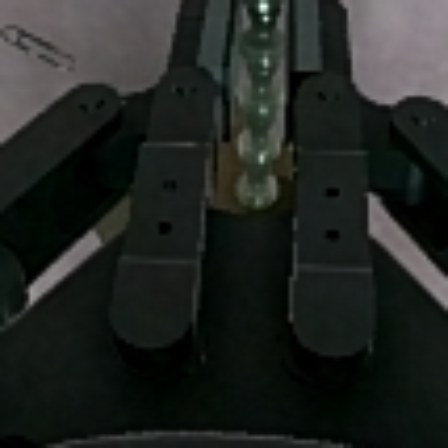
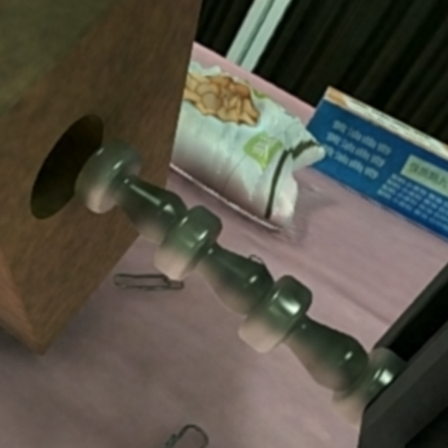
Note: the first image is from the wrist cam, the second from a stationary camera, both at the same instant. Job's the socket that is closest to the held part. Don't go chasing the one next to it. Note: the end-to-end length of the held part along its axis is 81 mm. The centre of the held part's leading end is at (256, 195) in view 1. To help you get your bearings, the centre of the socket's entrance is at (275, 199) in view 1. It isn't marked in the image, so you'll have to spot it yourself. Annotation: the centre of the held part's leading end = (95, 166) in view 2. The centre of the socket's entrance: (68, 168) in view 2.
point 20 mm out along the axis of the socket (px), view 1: (276, 151)
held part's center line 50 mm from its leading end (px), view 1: (259, 50)
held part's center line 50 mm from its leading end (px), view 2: (368, 376)
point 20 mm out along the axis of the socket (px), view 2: (180, 239)
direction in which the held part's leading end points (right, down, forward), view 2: [-0.76, -0.62, 0.19]
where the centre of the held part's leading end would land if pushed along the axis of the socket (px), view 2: (86, 161)
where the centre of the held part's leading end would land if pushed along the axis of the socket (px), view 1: (256, 199)

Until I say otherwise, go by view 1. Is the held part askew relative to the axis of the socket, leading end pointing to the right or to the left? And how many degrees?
left, 1 degree

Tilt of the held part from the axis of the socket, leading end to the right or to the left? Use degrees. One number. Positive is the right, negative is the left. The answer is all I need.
-1

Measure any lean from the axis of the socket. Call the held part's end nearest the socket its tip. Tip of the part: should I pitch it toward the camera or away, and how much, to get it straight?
Away, 6°

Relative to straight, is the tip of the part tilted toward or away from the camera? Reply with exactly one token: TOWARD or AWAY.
TOWARD

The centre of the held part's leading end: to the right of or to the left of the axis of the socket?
left

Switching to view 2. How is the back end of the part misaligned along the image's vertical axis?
Tilted down

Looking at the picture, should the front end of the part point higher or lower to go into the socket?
lower

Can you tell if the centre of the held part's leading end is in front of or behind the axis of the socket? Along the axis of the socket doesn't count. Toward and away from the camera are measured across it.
behind

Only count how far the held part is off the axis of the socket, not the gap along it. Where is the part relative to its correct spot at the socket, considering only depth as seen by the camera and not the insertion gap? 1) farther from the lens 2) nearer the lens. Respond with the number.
1
